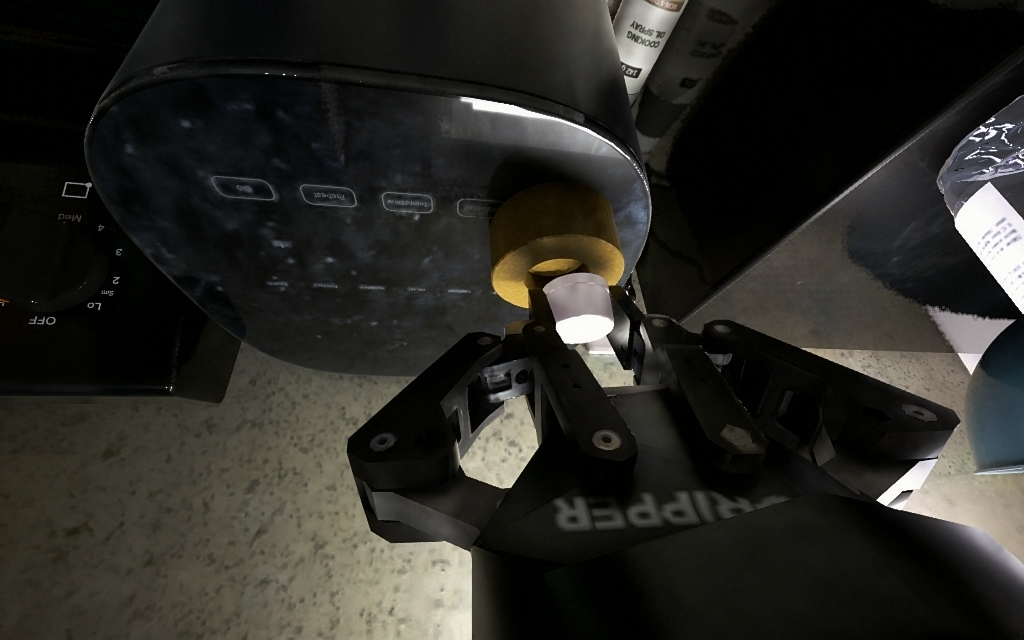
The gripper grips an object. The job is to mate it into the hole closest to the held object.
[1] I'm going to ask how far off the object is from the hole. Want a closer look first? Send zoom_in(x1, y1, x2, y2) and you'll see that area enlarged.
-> zoom_in(490, 230, 640, 380)
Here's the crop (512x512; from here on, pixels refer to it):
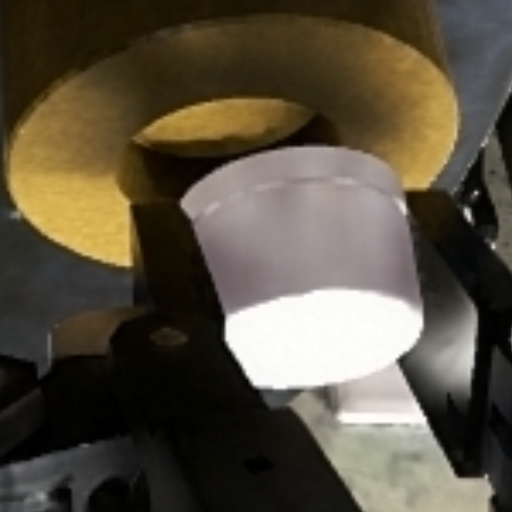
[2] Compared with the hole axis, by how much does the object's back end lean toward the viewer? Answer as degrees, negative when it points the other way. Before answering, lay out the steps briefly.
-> If it were straight, the object would be seen about 59° from end-on
It's seen about 61° from end-on
Its back end leans 61 - 59 = 2° away from the viewer, so its leading end points toward the viewer
Answer: -2
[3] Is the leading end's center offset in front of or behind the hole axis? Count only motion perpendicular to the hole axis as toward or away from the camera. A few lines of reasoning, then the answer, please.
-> Leading end at (288, 206), hole at (229, 166)
Gap along the axis ≈ 9.5 mm
Pushed straight in, it lands at (279, 145)
Its miss has a component of 12.7 px toward the viewer
Scale that way ≈ 4.06 px/mm
Offset = 12.7 / 4.06 = 3.1 mm
Answer: In front
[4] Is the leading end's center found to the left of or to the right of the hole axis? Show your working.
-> Leading end at (288, 206), hole at (229, 166)
Gap along the axis ≈ 9.5 mm
Pushed straight in, it lands at (279, 145)
Its miss has a component of 52.5 px to the right
Scale that way ≈ 7.51 px/mm
Offset = 52.5 / 7.51 = 7.0 mm
Answer: Right
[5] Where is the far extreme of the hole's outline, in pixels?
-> (238, 222)
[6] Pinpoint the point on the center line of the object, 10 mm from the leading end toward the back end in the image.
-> (298, 275)
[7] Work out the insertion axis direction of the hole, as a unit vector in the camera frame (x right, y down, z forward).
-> [-0.05, -0.89, 0.46]
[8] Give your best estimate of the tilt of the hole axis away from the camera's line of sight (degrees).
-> 57
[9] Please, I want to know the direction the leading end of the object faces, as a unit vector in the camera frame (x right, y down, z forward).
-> [-0.05, -0.90, 0.44]
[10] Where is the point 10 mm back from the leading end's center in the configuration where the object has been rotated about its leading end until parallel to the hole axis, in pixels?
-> (298, 274)
